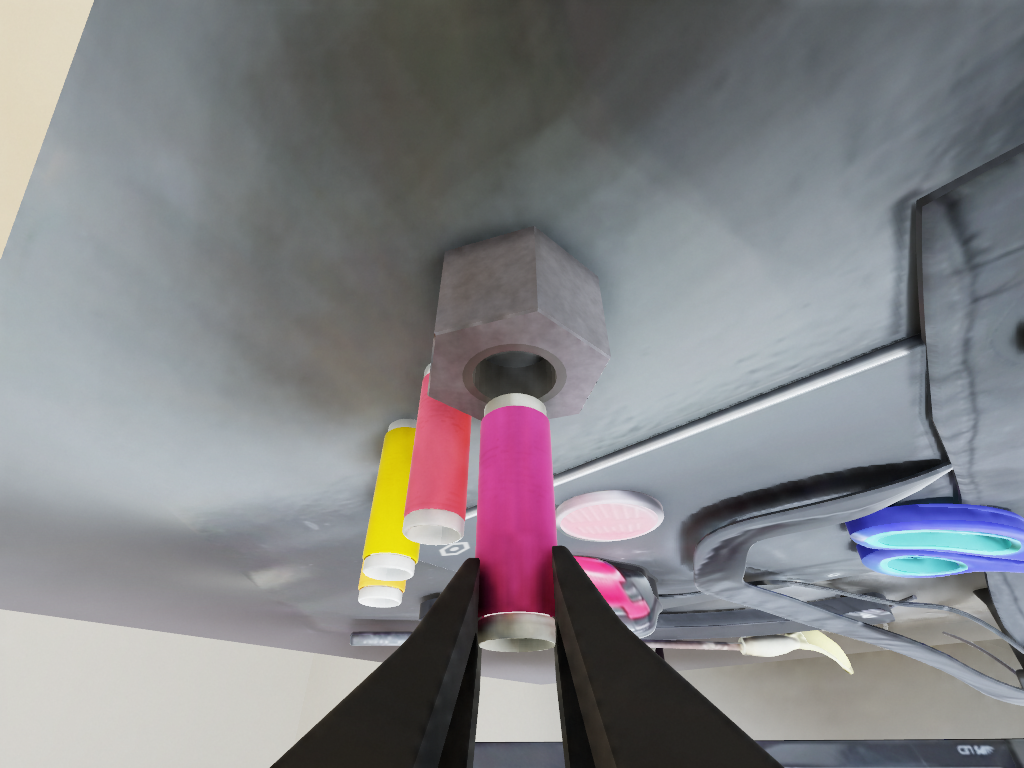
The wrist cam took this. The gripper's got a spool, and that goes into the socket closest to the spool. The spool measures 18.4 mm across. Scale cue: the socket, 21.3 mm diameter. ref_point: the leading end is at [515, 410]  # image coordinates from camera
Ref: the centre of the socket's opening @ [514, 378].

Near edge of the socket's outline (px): [514, 350]
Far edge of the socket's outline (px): [514, 403]
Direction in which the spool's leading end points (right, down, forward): [0.00, -0.79, 0.61]
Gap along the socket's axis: 0.9 mm
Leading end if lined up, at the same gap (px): [514, 381]
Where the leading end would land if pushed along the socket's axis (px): [515, 407]
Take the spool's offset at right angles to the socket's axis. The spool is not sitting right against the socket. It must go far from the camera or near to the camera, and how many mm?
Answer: Near to the camera, by 13.0 mm.
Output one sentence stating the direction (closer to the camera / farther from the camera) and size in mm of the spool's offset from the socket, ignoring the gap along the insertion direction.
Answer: The spool is 13.0 mm farther from the camera.
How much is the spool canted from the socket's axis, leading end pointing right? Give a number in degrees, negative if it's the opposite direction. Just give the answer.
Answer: -0.2
